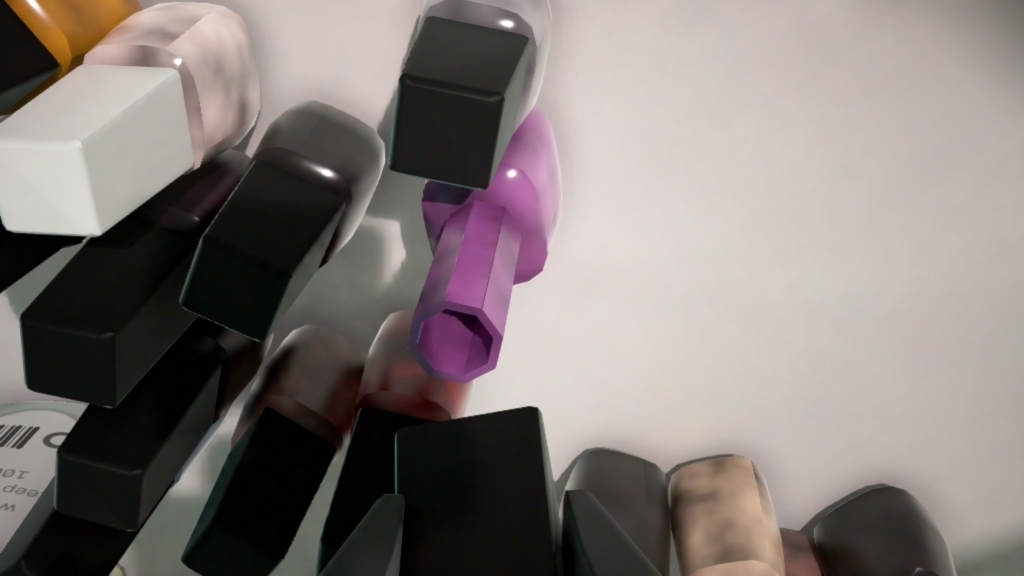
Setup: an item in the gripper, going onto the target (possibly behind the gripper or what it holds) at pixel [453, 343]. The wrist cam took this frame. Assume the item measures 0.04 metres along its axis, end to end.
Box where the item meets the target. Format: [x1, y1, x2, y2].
[200, 136, 640, 576]
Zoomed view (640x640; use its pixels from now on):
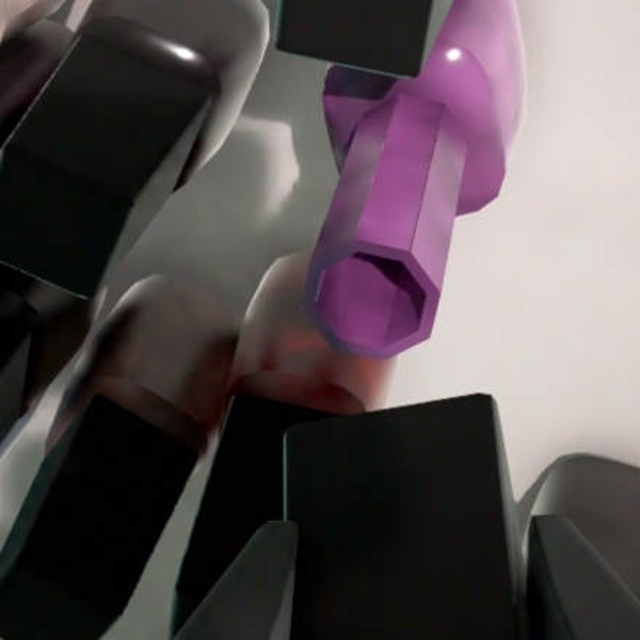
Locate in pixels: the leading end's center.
(406, 493)
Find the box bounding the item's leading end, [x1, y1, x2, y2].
[280, 389, 523, 589]
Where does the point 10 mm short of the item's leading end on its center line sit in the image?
(410, 566)
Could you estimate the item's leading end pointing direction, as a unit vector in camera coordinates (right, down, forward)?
[-0.07, -0.46, 0.89]
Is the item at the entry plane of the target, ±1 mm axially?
No
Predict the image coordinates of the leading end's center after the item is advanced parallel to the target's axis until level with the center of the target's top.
(430, 356)
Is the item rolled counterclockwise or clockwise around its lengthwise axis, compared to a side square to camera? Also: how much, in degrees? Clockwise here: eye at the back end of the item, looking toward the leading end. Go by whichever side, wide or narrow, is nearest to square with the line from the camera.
7° counterclockwise
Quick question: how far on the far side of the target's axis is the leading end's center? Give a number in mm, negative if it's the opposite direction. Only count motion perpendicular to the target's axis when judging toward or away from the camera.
+5.2
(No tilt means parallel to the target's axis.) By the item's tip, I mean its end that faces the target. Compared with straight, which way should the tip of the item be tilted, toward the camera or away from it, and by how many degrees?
Toward the camera, 4°
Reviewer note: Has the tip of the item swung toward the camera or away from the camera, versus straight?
The tip has swung 4° away from the camera.
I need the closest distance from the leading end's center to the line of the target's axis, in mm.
9.3
